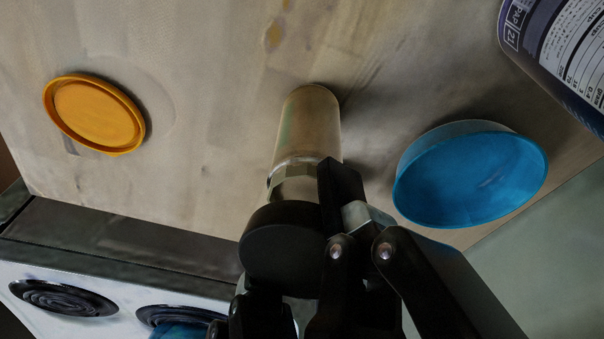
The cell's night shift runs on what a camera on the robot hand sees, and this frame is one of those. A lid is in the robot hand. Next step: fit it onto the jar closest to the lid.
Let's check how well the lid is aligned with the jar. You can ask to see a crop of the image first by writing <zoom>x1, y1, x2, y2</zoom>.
<zoom>170, 30, 420, 280</zoom>
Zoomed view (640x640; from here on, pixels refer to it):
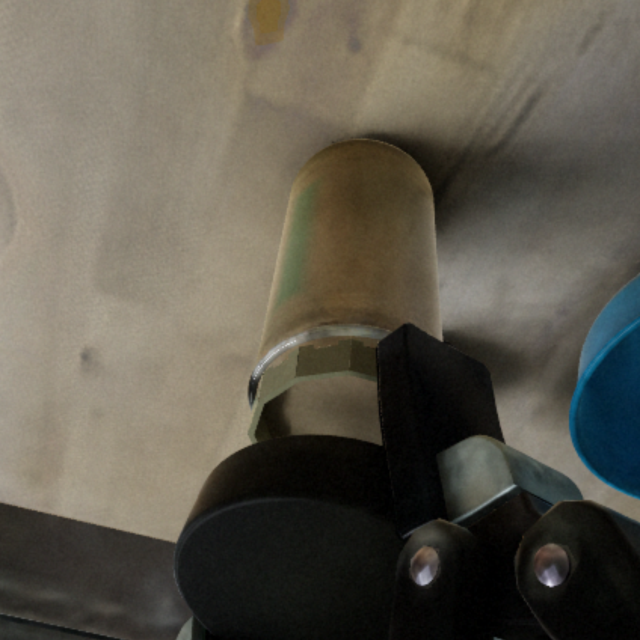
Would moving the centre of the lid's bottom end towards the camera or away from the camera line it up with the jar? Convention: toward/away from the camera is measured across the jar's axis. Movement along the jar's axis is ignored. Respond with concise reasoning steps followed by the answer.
Leading end at [338, 539], jar at [345, 439]
Gap along the axis ≈ 37.5 mm
Pushed straight on, it lands at [349, 384]
Its miss has a component of 55.8 px towards the camera
Scale that way ≈ 3.07 px/mm
Offset = 55.8 / 3.07 = 18.2 mm
Answer: Away
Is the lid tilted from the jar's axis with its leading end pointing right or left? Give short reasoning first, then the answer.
Leading end at [338, 539]
10 mm back along its center line: [326, 588]
If it were straight, that would be at [335, 593]
The difference has a component of 8.9 px left
At about 6.16 px/mm, that's 8.9 / 6.16 = 1.4 mm
Its rear end leans asin(1.4 / 10) = 8° that way, so its leading end points right
Answer: Right
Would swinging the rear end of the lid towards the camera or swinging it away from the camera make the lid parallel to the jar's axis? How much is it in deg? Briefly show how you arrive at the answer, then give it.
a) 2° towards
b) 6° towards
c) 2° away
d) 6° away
If it were straight, the lid would be seen about 58° from end-on
It's seen about 52° from end-on
Its rear end leans 58 - 52 = 6° towards the camera, so its leading end points away from the camera
Answer: d
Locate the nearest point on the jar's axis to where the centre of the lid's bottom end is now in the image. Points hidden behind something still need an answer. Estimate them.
[335, 592]
